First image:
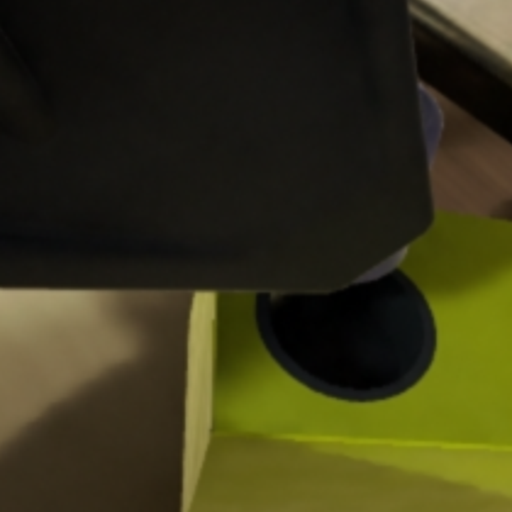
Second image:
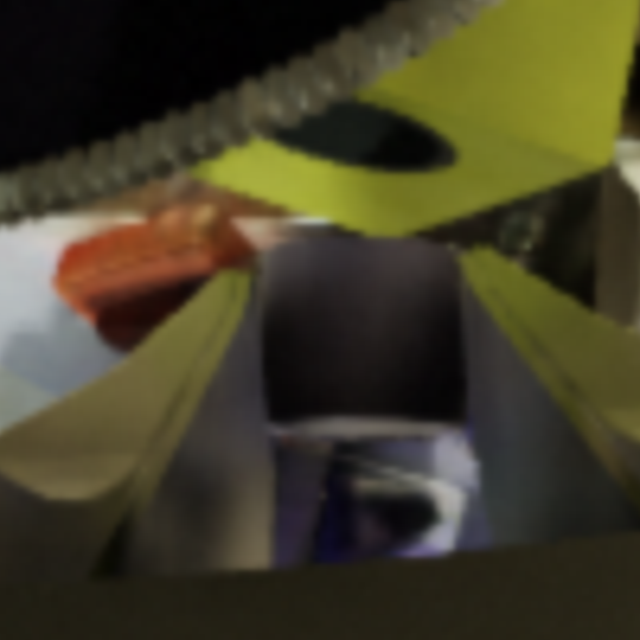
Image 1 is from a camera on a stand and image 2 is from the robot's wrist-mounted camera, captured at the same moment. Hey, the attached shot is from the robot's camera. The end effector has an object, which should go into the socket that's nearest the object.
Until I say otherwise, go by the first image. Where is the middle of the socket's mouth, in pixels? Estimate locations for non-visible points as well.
x=348, y=318

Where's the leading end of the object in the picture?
x=323, y=226

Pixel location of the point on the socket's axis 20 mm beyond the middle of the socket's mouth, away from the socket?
x=404, y=203

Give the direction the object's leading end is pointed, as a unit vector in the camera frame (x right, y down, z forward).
[-0.22, 0.67, 0.71]

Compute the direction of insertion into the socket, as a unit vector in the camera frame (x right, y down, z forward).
[-0.31, 0.50, 0.81]

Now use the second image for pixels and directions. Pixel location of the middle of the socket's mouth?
x=338, y=131

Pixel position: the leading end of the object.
x=365, y=257

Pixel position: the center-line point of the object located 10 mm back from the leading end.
x=363, y=372

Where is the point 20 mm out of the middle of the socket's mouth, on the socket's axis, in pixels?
x=287, y=345

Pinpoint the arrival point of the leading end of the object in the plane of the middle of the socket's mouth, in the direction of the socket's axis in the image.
x=394, y=130

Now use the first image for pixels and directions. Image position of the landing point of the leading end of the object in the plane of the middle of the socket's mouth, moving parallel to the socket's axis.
x=299, y=291

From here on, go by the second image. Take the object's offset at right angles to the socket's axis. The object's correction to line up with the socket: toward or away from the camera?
Away

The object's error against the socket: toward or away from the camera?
Toward

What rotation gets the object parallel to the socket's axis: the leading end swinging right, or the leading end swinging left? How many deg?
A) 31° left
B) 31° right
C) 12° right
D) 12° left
C
